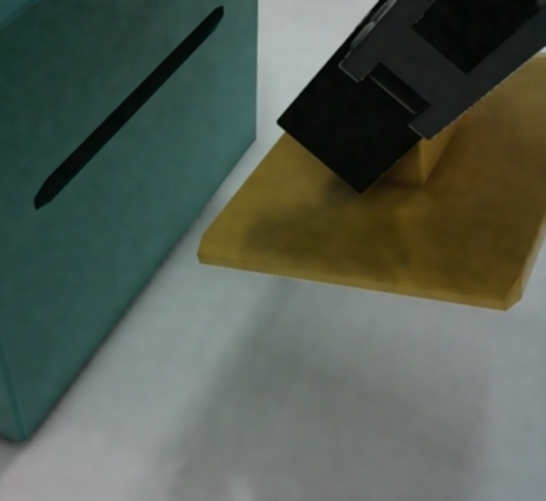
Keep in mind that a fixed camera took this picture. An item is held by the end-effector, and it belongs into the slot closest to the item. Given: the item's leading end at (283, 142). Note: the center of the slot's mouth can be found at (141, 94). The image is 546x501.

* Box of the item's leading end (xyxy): [190, 46, 353, 267]
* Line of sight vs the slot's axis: 63.5°
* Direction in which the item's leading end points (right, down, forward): [-0.83, -0.13, 0.54]
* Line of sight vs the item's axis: 65.2°
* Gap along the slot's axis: 27.0 mm
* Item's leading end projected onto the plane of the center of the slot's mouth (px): (153, 111)
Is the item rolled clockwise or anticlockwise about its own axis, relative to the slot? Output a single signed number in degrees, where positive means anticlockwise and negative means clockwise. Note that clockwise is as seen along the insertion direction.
-1.1
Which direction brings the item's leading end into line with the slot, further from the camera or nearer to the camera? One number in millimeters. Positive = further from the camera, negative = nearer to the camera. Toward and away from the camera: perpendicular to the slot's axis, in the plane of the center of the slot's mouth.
-6.5
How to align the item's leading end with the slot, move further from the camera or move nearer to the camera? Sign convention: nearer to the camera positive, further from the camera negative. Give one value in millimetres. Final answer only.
6.5
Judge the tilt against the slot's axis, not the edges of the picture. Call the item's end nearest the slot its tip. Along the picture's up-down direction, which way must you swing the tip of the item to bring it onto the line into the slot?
Upward
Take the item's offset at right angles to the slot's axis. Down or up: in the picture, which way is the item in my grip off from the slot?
down
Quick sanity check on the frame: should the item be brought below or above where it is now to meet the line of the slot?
Above
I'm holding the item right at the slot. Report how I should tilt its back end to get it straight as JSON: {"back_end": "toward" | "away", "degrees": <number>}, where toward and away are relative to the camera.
{"back_end": "away", "degrees": 7.9}
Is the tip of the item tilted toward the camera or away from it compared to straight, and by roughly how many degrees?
Away from the camera, 7.9°
